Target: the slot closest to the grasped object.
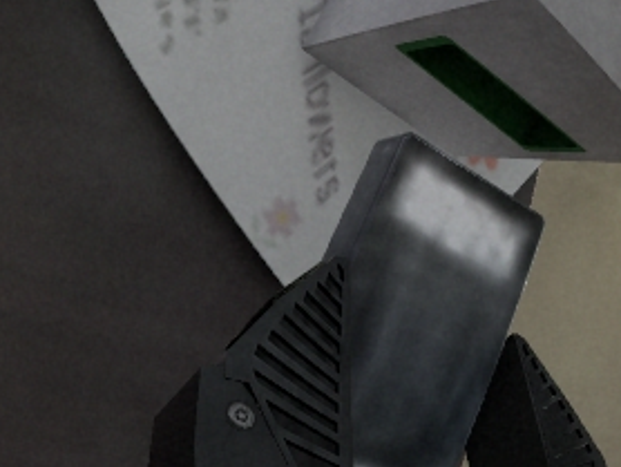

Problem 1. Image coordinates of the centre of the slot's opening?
(496, 101)

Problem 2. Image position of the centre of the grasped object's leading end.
(466, 178)

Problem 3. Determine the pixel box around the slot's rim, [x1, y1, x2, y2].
[406, 44, 574, 147]

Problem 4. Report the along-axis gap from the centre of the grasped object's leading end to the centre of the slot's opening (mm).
25 mm

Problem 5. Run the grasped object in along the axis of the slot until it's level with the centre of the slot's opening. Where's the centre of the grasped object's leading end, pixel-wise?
(495, 102)

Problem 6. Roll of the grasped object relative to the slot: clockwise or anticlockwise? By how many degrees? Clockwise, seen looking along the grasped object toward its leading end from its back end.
anticlockwise, 8°

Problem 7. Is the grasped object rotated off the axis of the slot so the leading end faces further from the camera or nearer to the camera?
further

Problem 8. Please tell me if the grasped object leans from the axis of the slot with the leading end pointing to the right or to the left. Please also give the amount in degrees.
0°

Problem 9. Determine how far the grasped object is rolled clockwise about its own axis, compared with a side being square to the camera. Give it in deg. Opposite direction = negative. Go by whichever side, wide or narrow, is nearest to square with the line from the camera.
33
